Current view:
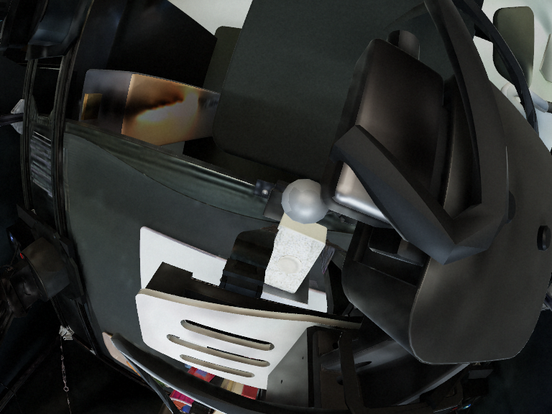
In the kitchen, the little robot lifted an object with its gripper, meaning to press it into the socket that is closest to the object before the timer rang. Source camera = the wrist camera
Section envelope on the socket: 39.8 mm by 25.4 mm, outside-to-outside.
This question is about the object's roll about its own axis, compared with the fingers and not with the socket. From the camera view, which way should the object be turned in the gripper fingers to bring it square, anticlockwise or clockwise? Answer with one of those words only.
anticlockwise
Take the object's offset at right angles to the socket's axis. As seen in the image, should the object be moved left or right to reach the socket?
Left
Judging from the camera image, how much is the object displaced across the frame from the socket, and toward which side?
11.7 mm toward the right
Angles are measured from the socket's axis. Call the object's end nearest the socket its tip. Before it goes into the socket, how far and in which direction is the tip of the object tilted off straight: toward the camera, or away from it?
12° away from the camera
